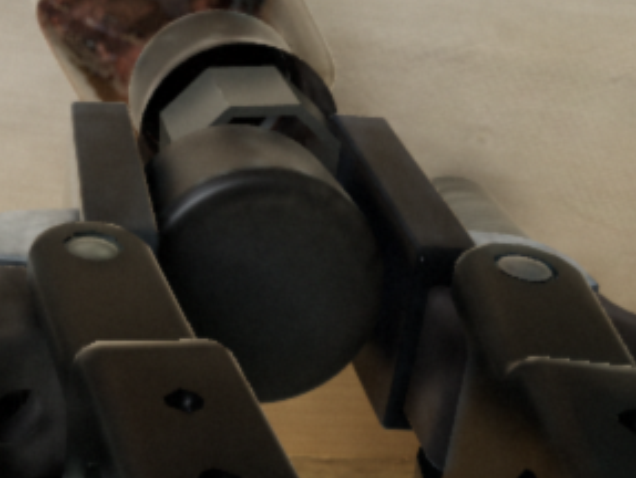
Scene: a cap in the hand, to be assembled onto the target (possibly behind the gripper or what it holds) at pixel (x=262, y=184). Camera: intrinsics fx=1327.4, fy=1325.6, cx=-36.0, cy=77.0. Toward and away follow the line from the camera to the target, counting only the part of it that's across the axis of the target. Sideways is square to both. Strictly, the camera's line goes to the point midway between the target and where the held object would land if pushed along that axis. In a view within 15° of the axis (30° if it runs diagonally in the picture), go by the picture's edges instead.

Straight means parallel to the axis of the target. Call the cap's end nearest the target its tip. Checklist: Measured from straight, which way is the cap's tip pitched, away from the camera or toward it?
The tip is pitched 5° away from the camera.

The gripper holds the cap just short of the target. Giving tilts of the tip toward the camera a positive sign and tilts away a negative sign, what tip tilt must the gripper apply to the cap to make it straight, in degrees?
+5°

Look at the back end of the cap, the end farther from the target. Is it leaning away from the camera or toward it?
Toward it

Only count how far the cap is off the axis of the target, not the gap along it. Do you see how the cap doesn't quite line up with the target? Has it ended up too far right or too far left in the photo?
It's ended up too far left.

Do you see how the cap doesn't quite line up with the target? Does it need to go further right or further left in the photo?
It needs to go further right.

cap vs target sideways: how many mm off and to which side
6 mm, left

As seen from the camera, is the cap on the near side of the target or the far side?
far
